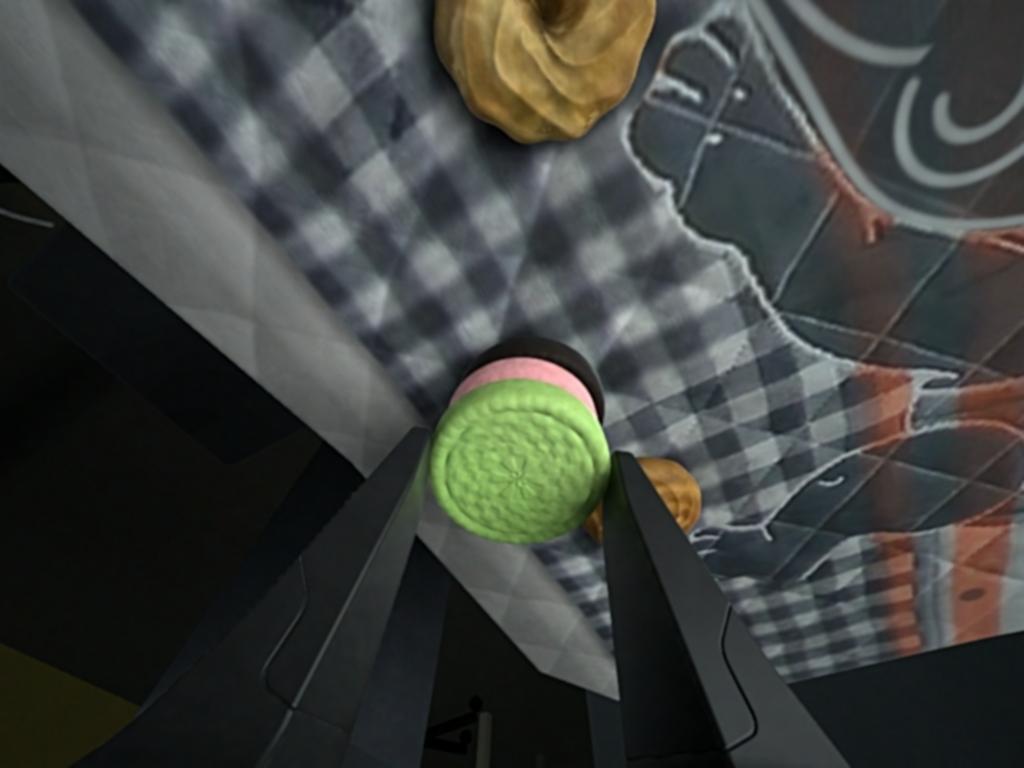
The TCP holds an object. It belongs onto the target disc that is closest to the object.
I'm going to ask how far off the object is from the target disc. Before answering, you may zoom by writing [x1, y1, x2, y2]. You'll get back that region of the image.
[360, 260, 660, 560]
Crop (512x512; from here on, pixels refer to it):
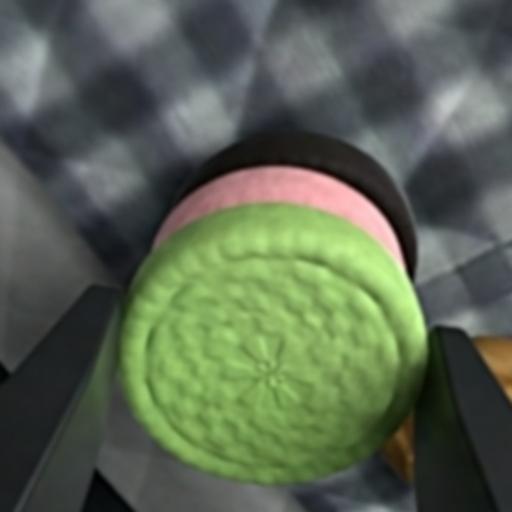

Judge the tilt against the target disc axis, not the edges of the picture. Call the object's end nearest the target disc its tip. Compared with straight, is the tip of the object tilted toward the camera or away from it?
The tip is tilted 6° away from the camera.

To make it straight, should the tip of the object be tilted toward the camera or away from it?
The tip should be tilted 6° toward the camera.

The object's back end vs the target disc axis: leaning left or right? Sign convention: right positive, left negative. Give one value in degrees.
0

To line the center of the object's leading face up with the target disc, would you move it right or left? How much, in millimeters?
right, 0.6 mm

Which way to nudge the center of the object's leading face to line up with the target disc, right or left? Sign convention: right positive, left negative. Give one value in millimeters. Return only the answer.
0.6

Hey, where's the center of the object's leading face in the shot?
(270, 330)

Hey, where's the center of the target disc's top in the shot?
(275, 313)

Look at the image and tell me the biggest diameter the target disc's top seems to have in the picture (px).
259 px

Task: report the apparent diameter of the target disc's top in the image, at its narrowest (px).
205 px

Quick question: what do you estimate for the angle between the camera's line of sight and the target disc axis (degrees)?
39°

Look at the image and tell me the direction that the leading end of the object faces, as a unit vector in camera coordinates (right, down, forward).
[0.02, -0.40, 0.91]

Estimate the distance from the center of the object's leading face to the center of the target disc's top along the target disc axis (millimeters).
3.4 mm

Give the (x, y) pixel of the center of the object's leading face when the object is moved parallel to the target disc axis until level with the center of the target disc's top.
(270, 315)
